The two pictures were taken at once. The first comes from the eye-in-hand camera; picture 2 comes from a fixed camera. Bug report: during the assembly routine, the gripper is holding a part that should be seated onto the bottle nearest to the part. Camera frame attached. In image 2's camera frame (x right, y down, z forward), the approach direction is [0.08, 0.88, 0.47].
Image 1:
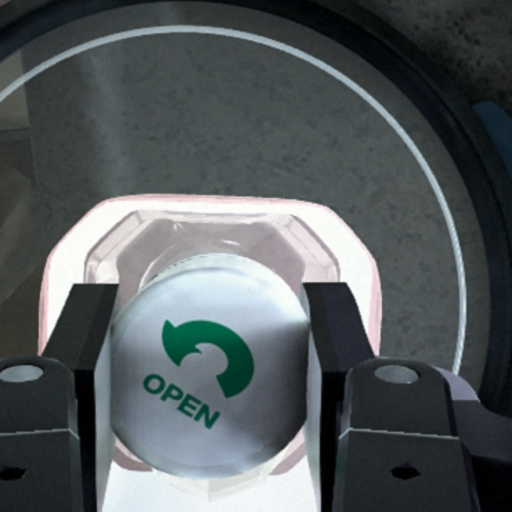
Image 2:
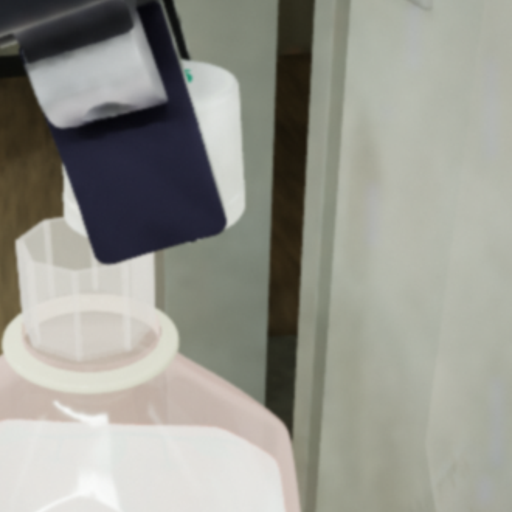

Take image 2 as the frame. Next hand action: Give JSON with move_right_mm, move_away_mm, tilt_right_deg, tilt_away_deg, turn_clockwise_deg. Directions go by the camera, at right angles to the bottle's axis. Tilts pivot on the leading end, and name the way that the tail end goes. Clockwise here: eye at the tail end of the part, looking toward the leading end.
{"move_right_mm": -12.7, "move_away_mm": 0.8, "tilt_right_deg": 2, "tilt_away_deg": -1, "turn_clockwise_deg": 0}
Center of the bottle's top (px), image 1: x=213, y=425
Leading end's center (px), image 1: x=214, y=352
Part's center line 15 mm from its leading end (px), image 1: x=214, y=367
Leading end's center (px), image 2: x=153, y=210
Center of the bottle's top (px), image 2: x=83, y=241
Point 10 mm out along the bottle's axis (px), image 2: x=80, y=190
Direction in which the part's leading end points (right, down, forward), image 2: [0.11, 0.88, 0.46]
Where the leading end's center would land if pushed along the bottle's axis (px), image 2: x=153, y=240
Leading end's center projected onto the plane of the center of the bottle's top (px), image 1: x=214, y=348

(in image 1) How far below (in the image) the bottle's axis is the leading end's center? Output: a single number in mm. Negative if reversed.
-12.7

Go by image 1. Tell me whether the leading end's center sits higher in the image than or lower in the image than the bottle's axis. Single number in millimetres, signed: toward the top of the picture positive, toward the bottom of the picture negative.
12.7
